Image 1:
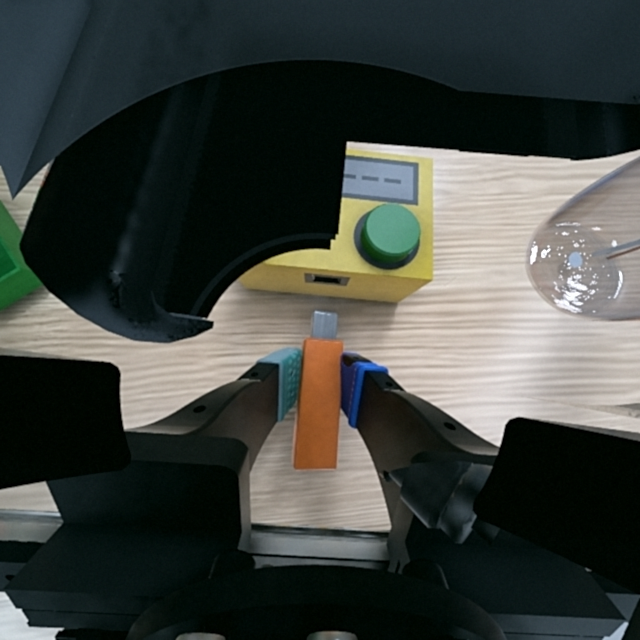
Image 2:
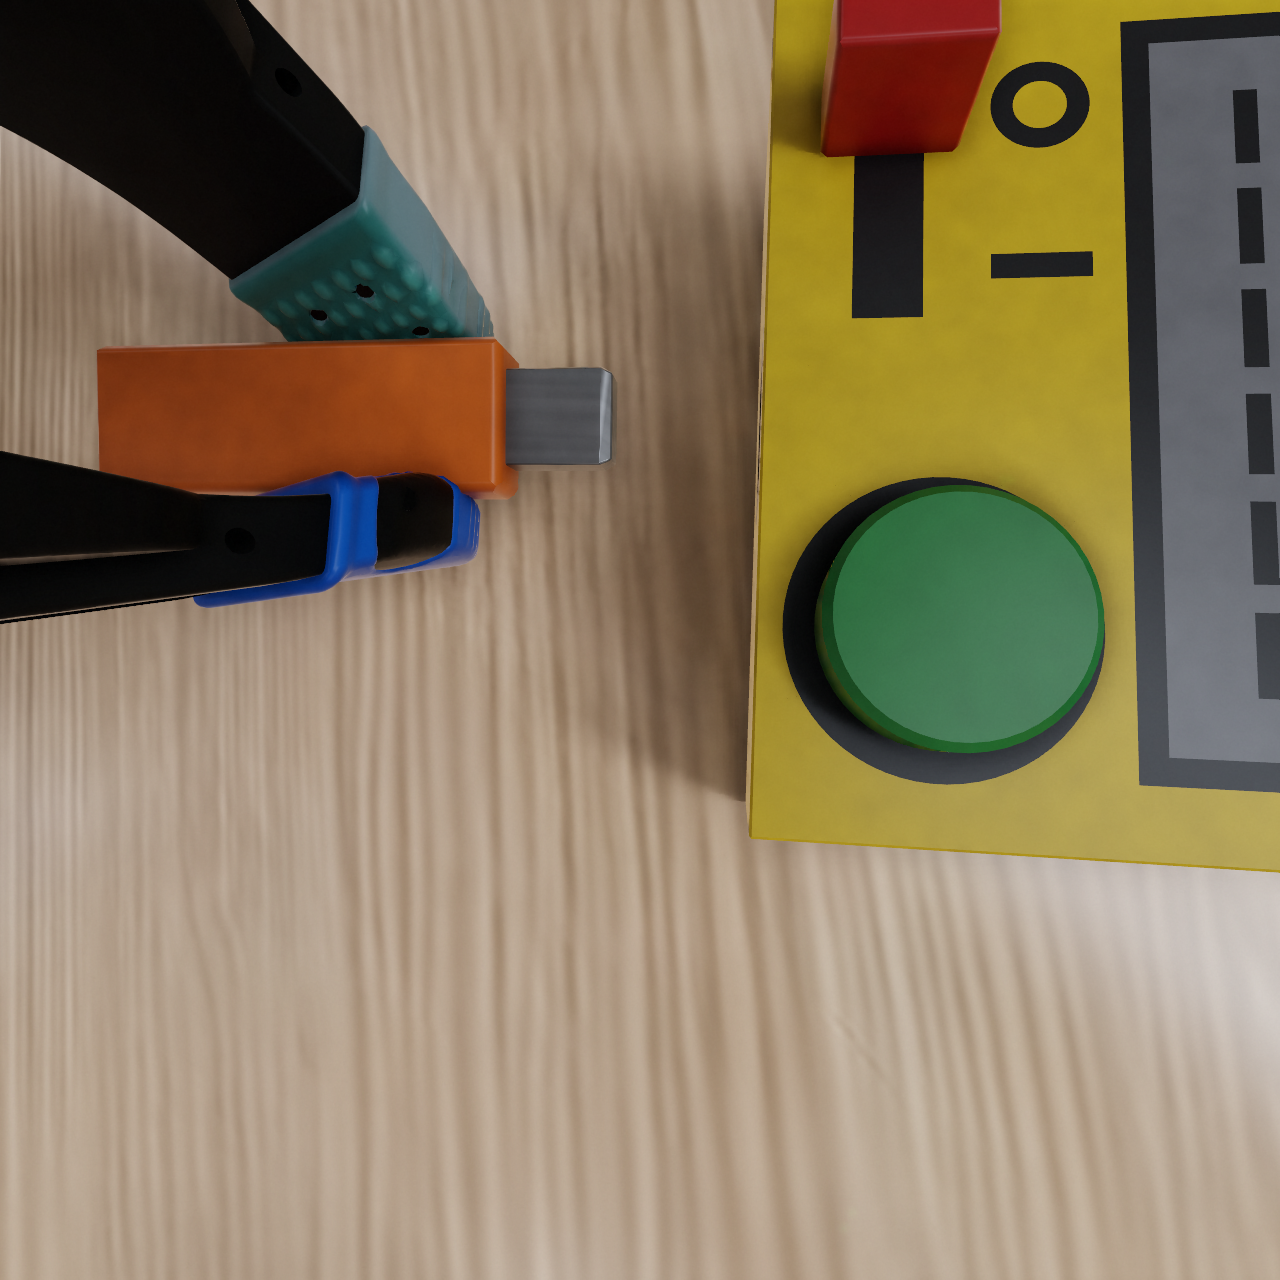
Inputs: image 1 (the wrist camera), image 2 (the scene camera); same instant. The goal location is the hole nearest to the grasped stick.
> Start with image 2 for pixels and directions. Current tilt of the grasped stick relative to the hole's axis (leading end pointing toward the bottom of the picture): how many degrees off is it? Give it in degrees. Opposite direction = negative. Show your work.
Leading end at (614, 419)
50 mm back along its center line: (261, 423)
If it were straight, that would be at (262, 421)
The difference has a component of 2.4 px toward the bottom of the picture
At about 7.48 px/mm, that's 2.4 / 7.48 = 0.3 mm
Its rear end leans asin(0.3 / 50) = 0° that way
Answer: 0
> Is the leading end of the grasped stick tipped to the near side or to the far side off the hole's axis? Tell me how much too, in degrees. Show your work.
Leading end at (614, 419)
50 mm back along its center line: (261, 423)
If it were straight, that would be at (262, 421)
The difference has a component of 1.5 px to the near side
At about 4.22 px/mm, that's 1.5 / 4.22 = 0.4 mm
Its rear end leans asin(0.4 / 50) = 0° that way
Answer: 0 deg
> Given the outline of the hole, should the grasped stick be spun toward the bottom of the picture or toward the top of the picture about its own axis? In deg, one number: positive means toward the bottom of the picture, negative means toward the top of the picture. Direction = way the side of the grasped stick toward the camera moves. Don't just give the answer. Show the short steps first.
Across its leading end, its midline runs from (614, 467) to (615, 371)
Matched to the hole, that would run from (612, 465) to (616, 374)
So it's rolled about 10° toward the bottom of the picture
Answer: -10
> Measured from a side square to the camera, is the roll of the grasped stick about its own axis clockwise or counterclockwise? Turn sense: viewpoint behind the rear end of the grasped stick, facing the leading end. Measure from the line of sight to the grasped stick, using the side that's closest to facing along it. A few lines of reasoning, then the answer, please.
Across its leading end, its midline runs from (614, 467) to (615, 371)
Square to the camera, that would run from (615, 468) to (613, 369)
So it's rolled about 12° counterclockwise
Answer: Counterclockwise
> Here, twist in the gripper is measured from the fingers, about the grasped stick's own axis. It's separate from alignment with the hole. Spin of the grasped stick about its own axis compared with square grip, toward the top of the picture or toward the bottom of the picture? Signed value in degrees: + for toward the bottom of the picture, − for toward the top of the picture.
11
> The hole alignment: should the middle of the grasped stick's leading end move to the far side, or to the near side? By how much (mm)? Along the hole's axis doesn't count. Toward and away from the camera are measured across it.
Far side, 4.3 mm
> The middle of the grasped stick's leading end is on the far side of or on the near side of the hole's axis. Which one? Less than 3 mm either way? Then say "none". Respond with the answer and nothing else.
Near side
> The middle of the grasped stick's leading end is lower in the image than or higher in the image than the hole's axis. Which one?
Higher
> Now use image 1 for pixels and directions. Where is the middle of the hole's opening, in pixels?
(326, 279)
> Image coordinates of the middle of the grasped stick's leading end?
(324, 312)
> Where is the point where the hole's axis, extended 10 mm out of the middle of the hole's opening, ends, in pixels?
(325, 297)
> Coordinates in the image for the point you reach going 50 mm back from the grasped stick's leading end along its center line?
(317, 415)
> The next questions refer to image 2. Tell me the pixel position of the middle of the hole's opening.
(759, 430)
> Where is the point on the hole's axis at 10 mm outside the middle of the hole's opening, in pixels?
(685, 430)
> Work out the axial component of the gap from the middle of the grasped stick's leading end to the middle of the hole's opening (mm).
19.0 mm
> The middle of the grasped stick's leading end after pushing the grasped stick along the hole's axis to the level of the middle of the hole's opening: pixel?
(760, 419)
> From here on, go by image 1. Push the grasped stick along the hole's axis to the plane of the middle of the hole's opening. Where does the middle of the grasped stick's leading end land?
(327, 277)
